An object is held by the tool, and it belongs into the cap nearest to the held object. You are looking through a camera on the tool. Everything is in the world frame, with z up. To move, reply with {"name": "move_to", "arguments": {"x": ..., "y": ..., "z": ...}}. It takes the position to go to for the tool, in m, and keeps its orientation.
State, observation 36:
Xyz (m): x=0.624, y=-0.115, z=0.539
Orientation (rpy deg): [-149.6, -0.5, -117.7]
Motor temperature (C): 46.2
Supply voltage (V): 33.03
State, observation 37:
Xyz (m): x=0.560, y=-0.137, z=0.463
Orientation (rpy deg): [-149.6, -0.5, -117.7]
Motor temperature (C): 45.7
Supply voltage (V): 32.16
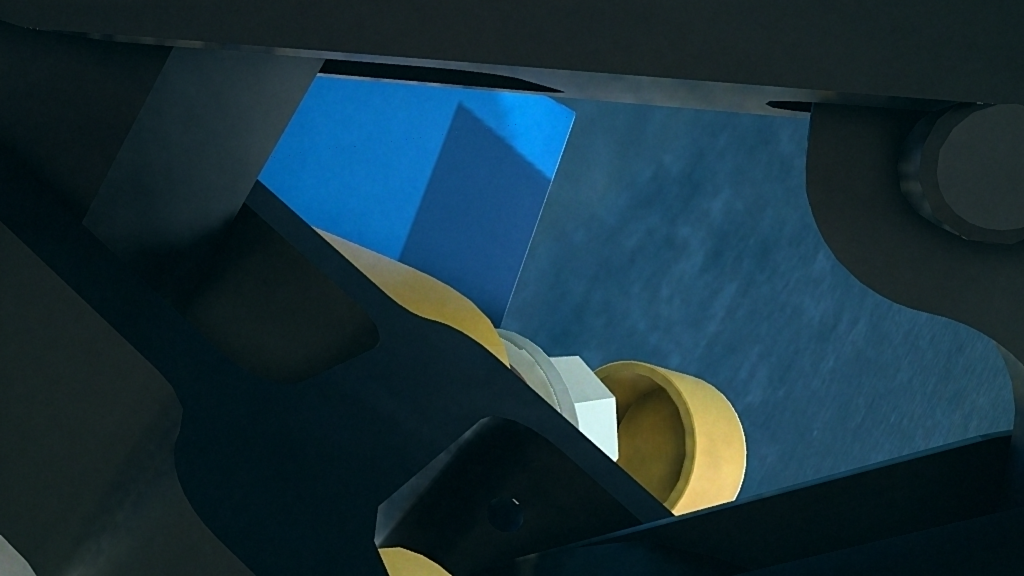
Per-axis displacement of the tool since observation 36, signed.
x=-0.064, y=-0.022, z=-0.076

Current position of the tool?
x=0.560, y=-0.137, z=0.463

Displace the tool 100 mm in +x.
{"name": "move_to", "arguments": {"x": 0.660, "y": -0.137, "z": 0.463}}
